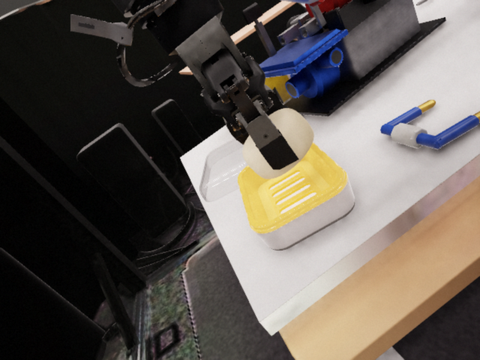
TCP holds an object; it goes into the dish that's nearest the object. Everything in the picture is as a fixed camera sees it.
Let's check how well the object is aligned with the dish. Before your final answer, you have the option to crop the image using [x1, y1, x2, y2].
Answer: [190, 60, 420, 290]
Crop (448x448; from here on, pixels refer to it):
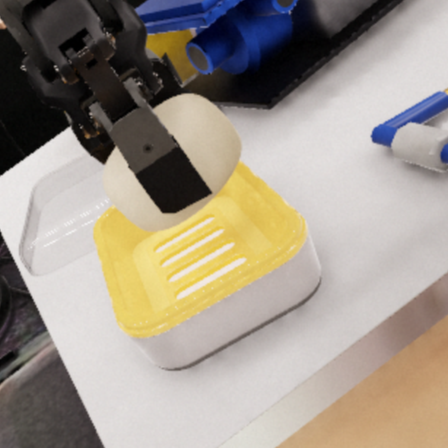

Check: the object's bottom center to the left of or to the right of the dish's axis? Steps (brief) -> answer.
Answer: Bottom at (189,183), dish at (178,222)
Gap along the axis ≈ 16.3 mm
Pushed straight in, it lands at (204,208)
Its miss has a component of 29.5 px right
Scale that way ≈ 1.99 px/mm
Offset = 29.5 / 1.99 = 14.8 mm
So: Right

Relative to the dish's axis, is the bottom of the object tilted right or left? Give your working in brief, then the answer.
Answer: Bottom at (189,183)
10 mm back along its center line: (176,169)
If it were straight, that would be at (180,167)
The difference has a component of 4.6 px left
At about 2.08 px/mm, that's 4.6 / 2.08 = 2.2 mm
Its top leans asin(2.2 / 10) = 13° that way, so its bottom points right
So: Right

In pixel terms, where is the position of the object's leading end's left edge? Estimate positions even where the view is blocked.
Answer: (141,225)

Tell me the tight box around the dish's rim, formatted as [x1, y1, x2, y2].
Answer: [95, 146, 300, 327]

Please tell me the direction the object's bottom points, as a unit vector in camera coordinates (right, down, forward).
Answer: [0.69, 0.62, 0.37]
